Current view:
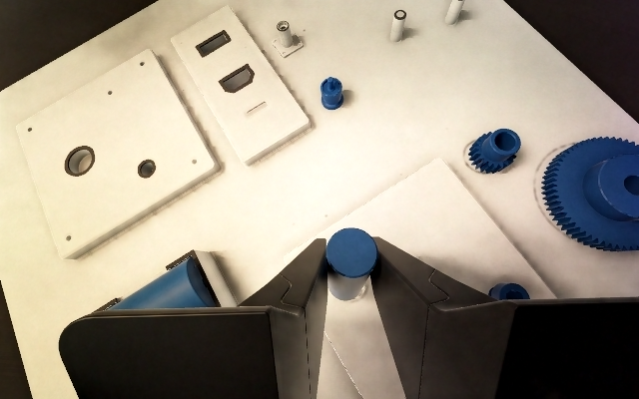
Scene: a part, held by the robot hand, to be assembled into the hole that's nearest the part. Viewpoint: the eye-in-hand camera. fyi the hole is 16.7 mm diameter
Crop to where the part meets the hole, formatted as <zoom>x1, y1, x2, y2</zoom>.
<zoom>270, 230, 400, 360</zoom>
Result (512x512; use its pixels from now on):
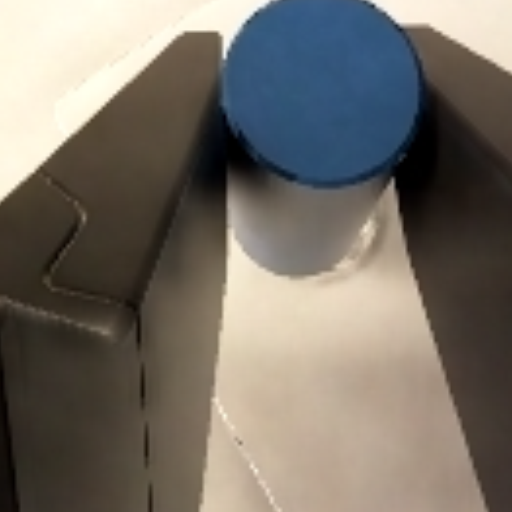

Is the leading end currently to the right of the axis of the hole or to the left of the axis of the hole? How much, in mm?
2.3 mm left

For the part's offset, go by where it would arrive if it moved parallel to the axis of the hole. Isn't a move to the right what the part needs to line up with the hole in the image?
Yes

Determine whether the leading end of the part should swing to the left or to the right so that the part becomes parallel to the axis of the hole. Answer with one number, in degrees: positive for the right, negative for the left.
3.6

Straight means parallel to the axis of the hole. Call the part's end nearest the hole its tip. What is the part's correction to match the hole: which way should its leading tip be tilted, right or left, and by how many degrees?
Right, 3.6 degrees

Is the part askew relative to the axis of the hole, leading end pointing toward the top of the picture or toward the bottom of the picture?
down

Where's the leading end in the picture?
[295, 206]

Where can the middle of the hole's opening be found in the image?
[314, 206]

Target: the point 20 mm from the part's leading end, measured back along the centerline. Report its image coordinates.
[304, 167]

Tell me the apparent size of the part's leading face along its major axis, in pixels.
142

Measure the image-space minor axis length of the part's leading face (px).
135

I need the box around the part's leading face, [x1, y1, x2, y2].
[227, 137, 363, 278]

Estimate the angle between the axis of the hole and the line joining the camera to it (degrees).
2.1

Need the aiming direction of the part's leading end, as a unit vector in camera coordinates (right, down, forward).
[0.03, 0.46, 0.89]

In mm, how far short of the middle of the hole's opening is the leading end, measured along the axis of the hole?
Can't tell exactly when looking along the axis: probably 17 to 34 mm. A side view would settle it.

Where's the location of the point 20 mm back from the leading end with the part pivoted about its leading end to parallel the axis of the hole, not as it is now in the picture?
[292, 213]

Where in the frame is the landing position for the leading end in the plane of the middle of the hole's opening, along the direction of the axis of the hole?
[297, 200]
